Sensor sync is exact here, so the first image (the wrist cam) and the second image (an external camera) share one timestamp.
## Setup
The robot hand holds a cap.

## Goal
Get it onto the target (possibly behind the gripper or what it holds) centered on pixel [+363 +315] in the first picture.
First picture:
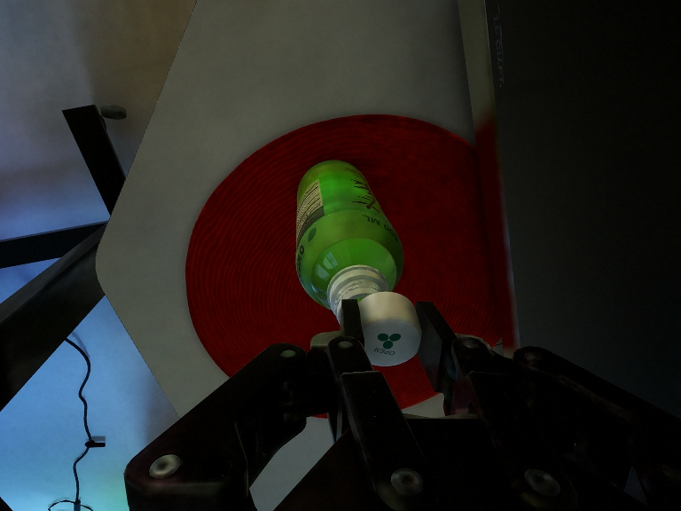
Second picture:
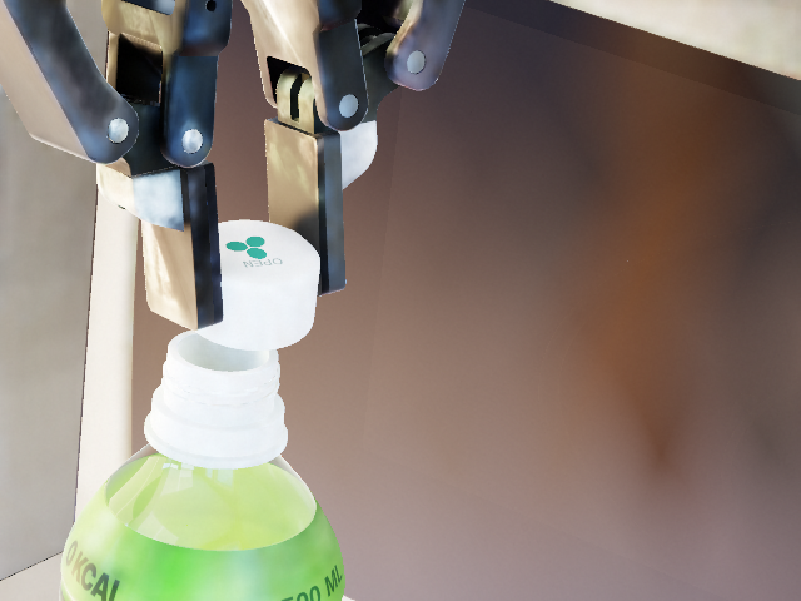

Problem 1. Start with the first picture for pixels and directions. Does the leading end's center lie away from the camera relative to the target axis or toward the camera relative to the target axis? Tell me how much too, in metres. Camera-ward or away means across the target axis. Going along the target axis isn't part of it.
0.001 m toward

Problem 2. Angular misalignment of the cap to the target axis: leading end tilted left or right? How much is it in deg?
5 deg right

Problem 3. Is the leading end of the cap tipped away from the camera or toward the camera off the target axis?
Toward

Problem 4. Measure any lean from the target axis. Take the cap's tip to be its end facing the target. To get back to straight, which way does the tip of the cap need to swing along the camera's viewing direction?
Away from the camera
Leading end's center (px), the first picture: (383, 316)
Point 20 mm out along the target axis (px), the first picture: (370, 342)
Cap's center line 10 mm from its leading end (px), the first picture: (386, 331)
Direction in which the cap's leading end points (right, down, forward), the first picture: [-0.03, -0.53, 0.85]
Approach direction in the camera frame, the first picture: [-0.09, -0.43, 0.90]
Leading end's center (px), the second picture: (247, 316)
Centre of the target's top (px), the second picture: (223, 350)
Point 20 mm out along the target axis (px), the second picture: (230, 269)
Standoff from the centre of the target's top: 0.005 m
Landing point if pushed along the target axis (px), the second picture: (245, 338)
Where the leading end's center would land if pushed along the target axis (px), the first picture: (381, 309)
